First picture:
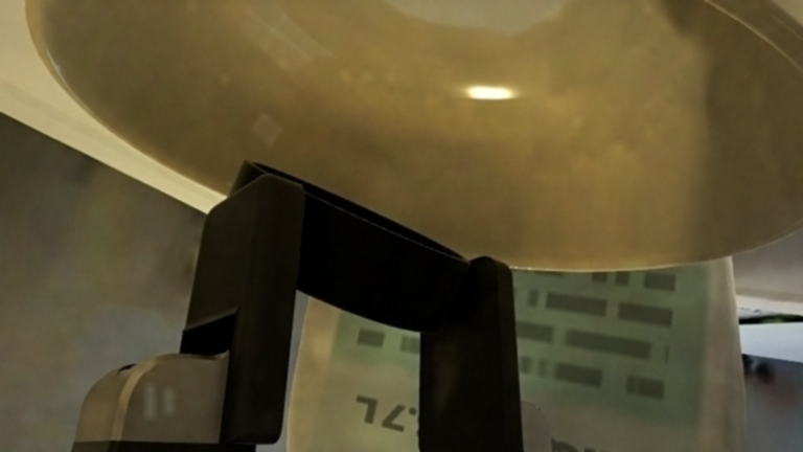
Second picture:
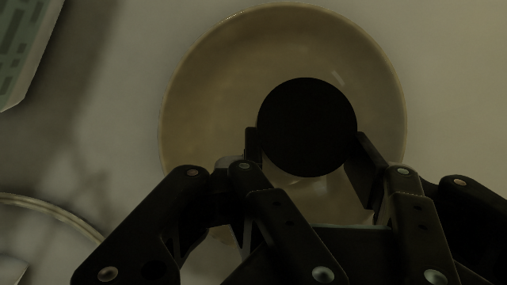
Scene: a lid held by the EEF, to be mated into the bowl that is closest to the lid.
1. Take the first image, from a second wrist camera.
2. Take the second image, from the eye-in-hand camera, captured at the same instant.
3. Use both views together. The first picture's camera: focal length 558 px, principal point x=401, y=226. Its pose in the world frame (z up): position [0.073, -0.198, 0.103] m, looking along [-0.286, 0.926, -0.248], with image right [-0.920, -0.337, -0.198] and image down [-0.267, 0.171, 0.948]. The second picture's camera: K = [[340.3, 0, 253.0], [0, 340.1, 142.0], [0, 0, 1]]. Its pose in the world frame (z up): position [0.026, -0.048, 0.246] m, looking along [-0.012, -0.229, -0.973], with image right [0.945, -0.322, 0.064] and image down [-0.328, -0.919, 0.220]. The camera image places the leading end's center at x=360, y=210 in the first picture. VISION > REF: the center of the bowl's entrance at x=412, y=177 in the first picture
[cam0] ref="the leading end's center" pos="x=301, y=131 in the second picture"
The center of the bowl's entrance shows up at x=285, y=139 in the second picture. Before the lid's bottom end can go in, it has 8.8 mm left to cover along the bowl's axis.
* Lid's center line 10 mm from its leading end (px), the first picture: x=339, y=255
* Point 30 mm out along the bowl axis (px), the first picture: x=382, y=323
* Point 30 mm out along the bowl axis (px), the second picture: x=295, y=153
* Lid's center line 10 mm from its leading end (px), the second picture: x=305, y=128
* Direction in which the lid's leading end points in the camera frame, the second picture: [-0.08, 0.14, 0.99]
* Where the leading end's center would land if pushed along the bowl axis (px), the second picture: x=298, y=128
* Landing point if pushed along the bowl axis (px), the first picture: x=369, y=169
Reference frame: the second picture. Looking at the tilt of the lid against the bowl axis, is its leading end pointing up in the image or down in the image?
Down
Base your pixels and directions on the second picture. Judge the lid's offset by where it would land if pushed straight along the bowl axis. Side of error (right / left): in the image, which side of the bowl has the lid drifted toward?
Right
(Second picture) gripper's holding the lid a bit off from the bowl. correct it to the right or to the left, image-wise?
to the left
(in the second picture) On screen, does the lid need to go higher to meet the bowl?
No
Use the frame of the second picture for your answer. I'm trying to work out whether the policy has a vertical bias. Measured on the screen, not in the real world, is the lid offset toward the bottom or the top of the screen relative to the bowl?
Top
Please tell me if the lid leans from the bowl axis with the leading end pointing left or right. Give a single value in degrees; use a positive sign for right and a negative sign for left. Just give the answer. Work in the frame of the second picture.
-1
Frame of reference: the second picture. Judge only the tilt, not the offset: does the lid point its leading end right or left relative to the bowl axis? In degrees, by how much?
Left, 1°
